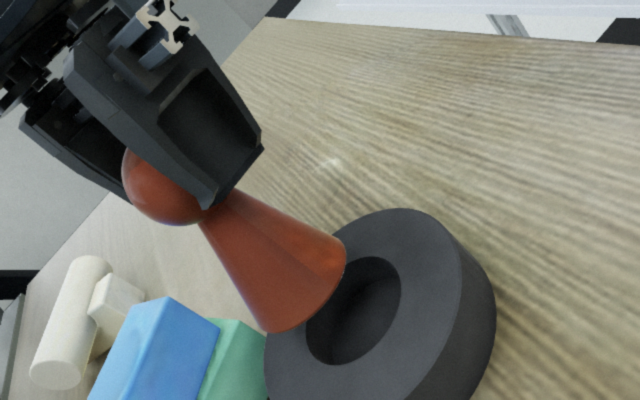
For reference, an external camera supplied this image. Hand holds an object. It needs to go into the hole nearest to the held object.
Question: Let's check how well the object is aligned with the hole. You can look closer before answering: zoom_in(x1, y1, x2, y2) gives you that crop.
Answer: zoom_in(170, 100, 470, 400)
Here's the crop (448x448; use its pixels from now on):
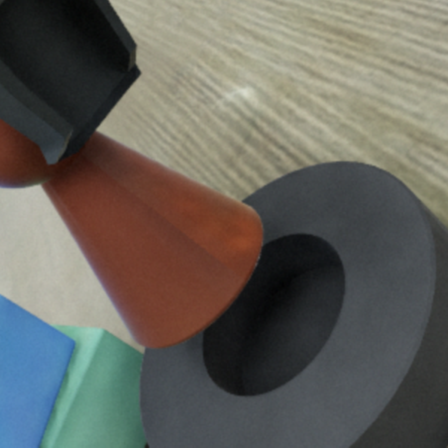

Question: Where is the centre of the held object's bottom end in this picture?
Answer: (197, 275)

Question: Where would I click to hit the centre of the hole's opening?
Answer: (270, 310)

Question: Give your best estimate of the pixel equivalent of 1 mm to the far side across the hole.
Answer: 2.7

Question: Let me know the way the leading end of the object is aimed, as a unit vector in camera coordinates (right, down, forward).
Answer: [0.63, 0.66, 0.42]

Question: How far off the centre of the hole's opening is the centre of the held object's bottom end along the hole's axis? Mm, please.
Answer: 20.5 mm

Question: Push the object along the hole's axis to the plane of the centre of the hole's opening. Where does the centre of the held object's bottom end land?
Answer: (253, 318)

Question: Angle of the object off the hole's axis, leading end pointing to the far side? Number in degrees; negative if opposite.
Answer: -5

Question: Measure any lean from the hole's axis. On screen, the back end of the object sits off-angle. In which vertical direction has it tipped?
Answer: Up

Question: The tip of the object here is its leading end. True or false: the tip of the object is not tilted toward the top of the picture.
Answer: True

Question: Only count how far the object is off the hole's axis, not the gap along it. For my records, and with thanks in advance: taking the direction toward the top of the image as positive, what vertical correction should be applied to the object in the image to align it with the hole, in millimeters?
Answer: +3.9 mm

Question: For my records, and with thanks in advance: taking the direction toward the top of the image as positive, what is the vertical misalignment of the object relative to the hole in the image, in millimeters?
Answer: -3.9 mm

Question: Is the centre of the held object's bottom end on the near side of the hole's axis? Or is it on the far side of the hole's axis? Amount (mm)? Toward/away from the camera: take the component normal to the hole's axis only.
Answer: Far side, 3.3 mm

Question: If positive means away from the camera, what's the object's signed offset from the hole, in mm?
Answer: +3.3 mm

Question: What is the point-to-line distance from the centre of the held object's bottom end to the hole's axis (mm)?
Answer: 5.1 mm
